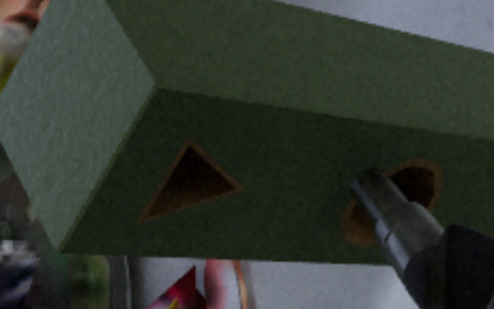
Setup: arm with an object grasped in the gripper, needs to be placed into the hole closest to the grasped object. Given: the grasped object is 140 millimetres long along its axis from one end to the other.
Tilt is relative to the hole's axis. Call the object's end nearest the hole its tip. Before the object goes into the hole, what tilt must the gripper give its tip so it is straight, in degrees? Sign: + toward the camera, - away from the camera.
+12°

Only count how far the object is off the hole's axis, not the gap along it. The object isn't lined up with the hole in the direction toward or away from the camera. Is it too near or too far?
Too near

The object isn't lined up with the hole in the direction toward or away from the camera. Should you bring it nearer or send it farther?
Farther

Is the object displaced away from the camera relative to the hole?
No

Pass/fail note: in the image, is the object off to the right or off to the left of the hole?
Off to the left
